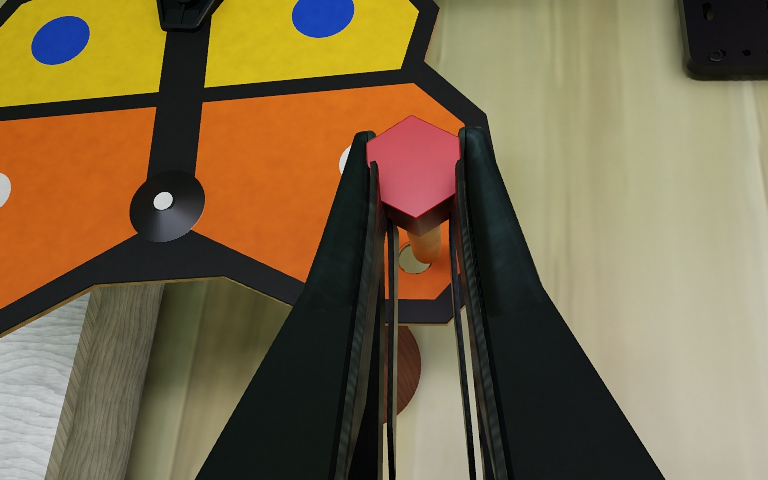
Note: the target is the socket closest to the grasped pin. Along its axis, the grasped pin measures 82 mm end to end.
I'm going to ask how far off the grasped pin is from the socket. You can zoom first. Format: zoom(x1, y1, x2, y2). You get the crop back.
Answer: zoom(360, 180, 470, 290)
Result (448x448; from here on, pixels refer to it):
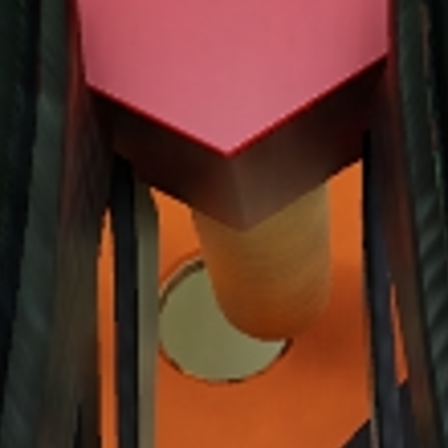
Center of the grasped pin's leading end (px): (273,287)
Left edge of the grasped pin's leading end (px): (215,297)
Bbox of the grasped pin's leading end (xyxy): [215, 230, 331, 344]
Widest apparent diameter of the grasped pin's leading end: 117 px
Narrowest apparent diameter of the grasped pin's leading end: 114 px
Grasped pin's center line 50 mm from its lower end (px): (247,124)
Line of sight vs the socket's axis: 22.1 degrees
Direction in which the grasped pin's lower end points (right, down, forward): [0.09, 0.18, 0.98]
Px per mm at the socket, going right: 14.3
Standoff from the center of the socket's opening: 3.7 mm
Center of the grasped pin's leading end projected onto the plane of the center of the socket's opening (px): (276,307)
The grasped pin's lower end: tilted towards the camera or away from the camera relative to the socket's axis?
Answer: Away
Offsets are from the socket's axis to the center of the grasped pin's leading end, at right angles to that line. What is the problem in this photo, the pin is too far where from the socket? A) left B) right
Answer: B
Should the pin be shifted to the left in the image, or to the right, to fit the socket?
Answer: It should be shifted to the left.
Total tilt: 12.9 degrees
